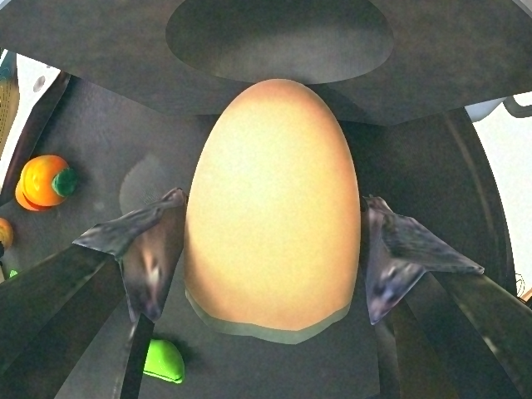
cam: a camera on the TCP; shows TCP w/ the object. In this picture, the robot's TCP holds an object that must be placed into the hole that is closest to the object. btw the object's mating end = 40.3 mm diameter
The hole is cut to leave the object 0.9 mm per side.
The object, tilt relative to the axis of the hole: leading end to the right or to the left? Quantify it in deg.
Right, 1°
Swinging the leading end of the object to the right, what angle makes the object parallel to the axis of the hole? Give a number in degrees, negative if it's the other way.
-1
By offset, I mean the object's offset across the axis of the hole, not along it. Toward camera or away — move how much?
11.0 mm toward the camera.
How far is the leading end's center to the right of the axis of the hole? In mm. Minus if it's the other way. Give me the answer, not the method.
0.6
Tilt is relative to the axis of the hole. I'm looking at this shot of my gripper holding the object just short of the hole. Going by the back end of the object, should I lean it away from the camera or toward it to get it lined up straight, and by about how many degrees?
Toward the camera, 2°
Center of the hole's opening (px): (279, 49)
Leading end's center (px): (281, 81)
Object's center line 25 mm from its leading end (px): (275, 188)
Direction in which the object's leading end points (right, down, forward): [0.05, -0.98, -0.18]
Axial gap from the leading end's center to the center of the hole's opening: 2.8 mm
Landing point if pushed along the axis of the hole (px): (281, 70)
